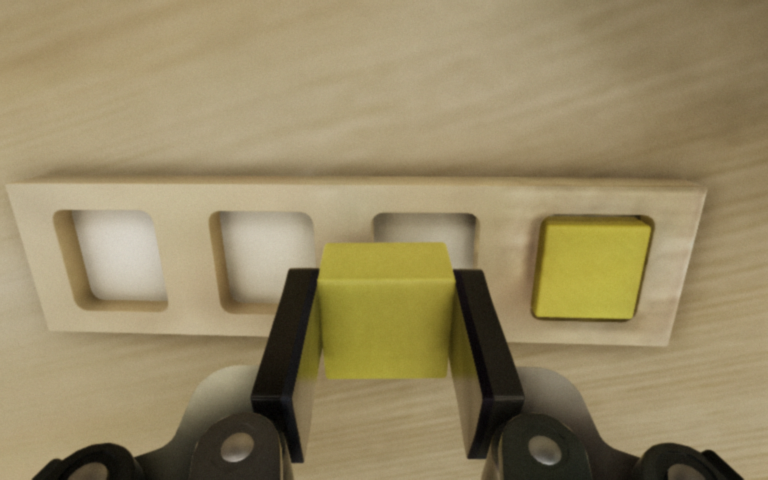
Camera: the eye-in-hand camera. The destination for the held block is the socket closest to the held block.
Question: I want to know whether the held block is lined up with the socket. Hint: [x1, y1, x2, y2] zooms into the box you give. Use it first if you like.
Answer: [200, 100, 540, 440]
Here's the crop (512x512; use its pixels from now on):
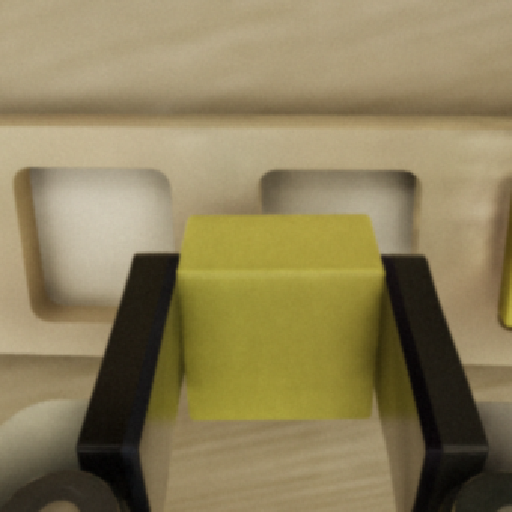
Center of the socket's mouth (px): [337, 252]
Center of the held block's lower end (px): [279, 286]
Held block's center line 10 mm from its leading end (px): [279, 321]
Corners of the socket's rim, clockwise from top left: [256, 169], [423, 170], [412, 330], [259, 327]
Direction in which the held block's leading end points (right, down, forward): [-0.01, -0.49, 0.87]
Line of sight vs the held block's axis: 36°
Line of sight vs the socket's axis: 23°
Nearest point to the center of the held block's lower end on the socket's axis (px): [340, 301]
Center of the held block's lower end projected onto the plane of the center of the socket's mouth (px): [285, 239]
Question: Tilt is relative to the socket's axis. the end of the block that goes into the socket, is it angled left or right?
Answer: left
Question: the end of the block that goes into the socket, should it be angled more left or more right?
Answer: right
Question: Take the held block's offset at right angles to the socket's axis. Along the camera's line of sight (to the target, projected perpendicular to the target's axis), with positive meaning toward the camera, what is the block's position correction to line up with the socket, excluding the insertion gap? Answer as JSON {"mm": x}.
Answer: {"mm": -3}
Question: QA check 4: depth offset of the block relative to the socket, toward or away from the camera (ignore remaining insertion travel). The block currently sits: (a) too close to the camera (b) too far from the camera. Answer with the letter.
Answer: a
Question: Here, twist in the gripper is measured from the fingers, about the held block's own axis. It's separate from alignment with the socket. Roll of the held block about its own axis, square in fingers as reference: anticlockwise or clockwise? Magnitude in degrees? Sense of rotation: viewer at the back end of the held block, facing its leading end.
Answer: 1° anticlockwise
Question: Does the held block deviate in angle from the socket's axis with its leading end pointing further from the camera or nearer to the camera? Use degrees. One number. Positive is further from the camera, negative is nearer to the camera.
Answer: -10
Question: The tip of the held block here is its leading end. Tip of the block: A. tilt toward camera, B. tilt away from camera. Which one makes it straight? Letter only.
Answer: B
